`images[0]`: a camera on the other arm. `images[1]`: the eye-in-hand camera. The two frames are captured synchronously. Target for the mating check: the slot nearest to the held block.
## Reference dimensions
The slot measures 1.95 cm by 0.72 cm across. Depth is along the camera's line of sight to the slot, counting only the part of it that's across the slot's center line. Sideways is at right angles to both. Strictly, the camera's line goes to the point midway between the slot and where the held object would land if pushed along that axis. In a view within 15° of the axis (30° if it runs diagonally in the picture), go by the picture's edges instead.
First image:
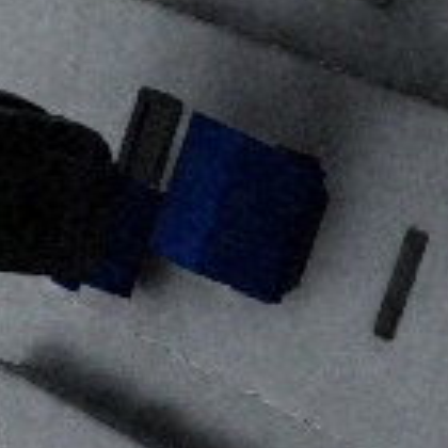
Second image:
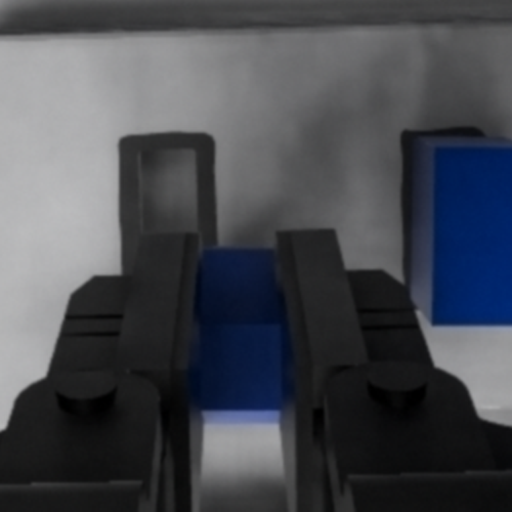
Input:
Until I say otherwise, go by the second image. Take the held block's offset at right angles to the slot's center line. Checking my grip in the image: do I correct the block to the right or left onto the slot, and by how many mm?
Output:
Left, 8.7 mm
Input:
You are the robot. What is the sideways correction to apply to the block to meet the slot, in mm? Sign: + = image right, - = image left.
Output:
-8.7 mm
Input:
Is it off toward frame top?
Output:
No
